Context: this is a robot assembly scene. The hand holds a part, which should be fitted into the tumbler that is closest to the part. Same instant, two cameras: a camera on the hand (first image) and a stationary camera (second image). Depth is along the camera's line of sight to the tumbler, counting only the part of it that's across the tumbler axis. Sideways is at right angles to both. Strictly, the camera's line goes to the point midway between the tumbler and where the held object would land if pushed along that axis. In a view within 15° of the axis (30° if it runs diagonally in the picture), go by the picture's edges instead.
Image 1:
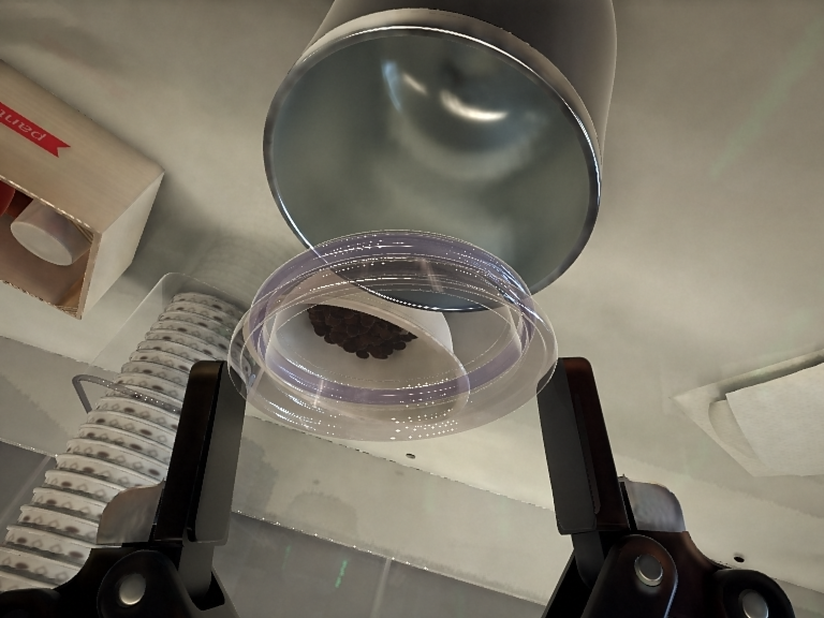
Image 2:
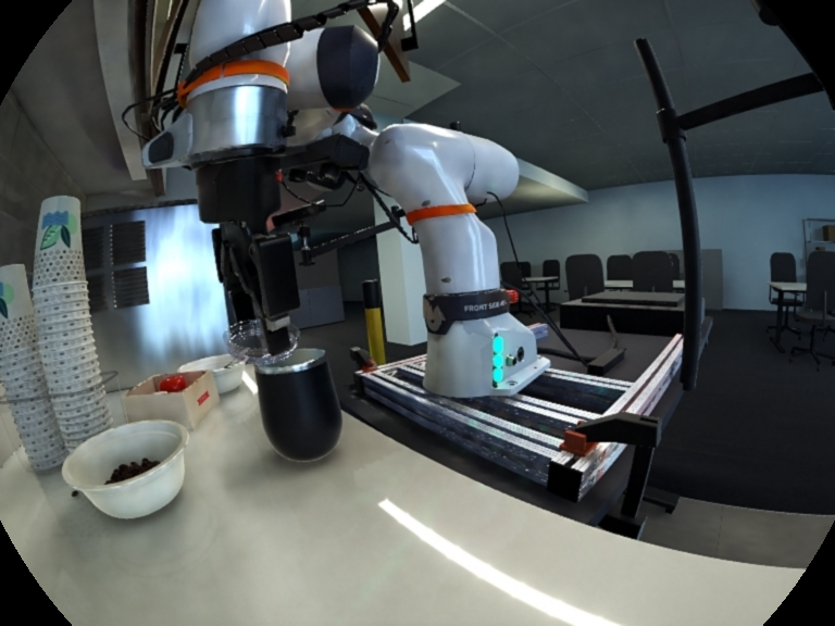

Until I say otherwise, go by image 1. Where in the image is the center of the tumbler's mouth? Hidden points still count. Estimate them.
[421, 208]

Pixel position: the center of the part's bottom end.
[394, 324]

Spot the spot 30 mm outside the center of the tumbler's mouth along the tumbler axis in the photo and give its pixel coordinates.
[388, 304]

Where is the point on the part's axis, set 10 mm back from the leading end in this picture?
[395, 356]

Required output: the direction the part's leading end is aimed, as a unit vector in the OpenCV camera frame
[-0.05, -0.80, 0.60]

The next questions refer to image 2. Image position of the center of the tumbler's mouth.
[289, 357]

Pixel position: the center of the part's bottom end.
[262, 348]

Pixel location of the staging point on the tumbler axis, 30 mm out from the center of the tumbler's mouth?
[285, 328]

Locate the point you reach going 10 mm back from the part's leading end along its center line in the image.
[261, 339]

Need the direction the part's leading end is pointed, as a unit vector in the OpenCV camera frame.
[-0.13, 0.95, 0.30]

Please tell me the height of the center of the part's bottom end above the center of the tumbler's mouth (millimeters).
14.9 mm

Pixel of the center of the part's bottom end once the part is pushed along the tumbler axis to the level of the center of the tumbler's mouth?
[264, 363]

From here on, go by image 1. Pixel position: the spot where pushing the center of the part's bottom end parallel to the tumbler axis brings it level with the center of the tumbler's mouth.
[407, 283]

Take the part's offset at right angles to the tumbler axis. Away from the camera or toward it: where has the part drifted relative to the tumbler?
Away from it

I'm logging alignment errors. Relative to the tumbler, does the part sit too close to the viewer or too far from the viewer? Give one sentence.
It sits too far from the viewer.

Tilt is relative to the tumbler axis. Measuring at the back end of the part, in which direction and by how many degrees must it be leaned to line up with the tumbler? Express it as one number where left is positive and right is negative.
+15.9°

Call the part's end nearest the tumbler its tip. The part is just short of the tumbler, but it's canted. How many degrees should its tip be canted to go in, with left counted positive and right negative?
-15.9°
